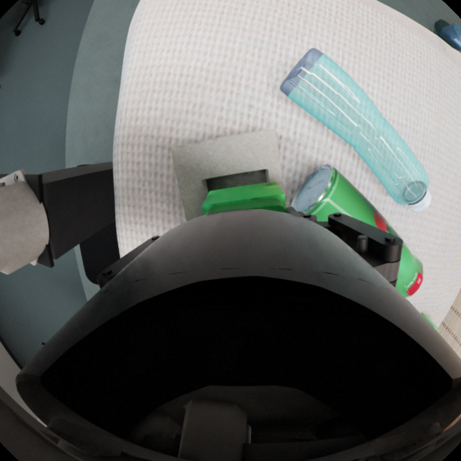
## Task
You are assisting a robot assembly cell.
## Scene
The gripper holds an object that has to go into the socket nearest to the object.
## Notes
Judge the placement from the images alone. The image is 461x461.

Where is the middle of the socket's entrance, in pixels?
(239,206)
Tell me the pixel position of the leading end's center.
(247,217)
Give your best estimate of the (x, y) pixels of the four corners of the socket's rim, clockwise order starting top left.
(201,179), (267,168), (275,231), (214,241)
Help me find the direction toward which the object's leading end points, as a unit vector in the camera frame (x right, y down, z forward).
[0.04, -0.44, 0.90]
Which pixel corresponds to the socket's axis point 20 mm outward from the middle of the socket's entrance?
(239,211)
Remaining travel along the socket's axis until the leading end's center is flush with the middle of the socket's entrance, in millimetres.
Unclear from nearly end-on: about 0 to 10 mm. A side view would settle it.
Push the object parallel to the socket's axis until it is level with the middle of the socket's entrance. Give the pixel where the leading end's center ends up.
(247,215)
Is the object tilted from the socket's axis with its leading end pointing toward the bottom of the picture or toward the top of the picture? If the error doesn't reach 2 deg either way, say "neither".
Up
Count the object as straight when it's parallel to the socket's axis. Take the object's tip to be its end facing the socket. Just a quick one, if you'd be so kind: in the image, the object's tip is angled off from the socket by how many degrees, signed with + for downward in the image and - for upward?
-6°
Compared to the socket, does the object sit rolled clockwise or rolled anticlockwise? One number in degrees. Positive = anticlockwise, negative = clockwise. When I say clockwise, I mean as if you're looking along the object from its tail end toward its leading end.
-1
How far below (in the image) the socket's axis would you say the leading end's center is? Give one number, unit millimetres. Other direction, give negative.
9.5
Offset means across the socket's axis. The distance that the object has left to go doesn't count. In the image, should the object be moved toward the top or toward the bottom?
Top
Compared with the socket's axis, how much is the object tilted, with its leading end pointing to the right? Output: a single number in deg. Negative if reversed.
0
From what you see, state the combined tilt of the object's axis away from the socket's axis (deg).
6
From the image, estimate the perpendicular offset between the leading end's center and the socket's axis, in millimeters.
11.9
